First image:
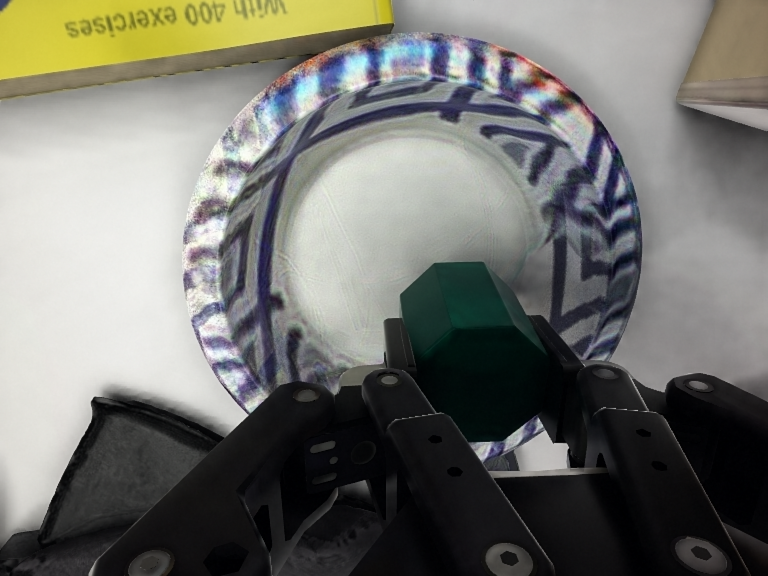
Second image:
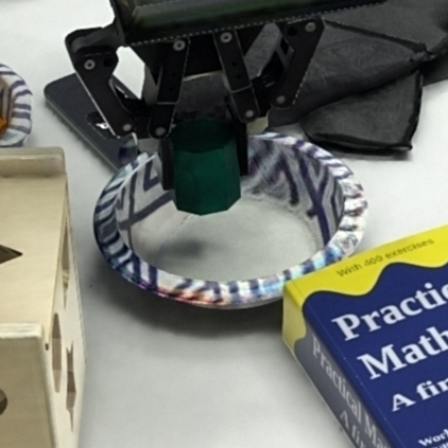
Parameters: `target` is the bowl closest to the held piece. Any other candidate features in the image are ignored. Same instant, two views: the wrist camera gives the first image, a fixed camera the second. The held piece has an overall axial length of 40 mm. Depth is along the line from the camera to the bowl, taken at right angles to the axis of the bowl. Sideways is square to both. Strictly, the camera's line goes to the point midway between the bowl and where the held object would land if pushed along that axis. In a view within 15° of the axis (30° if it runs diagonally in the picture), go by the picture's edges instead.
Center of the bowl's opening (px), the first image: [419, 287]
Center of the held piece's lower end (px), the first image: [455, 313]
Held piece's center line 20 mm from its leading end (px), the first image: [466, 346]
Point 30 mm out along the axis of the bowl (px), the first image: [432, 321]
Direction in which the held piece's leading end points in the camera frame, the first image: [-0.05, -0.45, 0.89]
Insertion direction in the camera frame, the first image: [-0.06, -0.31, 0.95]
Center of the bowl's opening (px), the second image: [229, 206]
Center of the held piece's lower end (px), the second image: [205, 197]
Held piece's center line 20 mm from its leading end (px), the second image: [203, 166]
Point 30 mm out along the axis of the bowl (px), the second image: [227, 164]
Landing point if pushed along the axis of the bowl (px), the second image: [206, 202]
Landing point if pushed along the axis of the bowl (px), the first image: [453, 309]

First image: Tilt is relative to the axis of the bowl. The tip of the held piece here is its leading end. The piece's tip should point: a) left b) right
a

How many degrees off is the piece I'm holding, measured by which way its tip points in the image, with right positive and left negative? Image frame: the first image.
4°

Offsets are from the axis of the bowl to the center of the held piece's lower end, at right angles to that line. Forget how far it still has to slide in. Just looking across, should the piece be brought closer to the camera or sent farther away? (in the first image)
closer

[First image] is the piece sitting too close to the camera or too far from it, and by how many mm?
too far from the camera, 11.9 mm

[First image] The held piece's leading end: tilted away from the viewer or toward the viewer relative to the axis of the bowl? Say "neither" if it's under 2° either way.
Toward

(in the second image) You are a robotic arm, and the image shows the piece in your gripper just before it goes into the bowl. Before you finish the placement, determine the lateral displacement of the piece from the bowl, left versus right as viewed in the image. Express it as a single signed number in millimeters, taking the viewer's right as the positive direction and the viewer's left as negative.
-13.0 mm

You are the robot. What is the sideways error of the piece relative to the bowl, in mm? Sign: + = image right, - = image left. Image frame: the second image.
-13.0 mm

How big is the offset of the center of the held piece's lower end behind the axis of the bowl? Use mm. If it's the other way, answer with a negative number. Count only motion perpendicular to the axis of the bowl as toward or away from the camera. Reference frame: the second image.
+5.3

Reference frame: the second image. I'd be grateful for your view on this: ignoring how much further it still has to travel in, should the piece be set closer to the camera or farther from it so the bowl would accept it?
closer

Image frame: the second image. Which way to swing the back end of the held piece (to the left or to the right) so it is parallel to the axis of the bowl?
Right

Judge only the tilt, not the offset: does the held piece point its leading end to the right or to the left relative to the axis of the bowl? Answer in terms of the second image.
Right
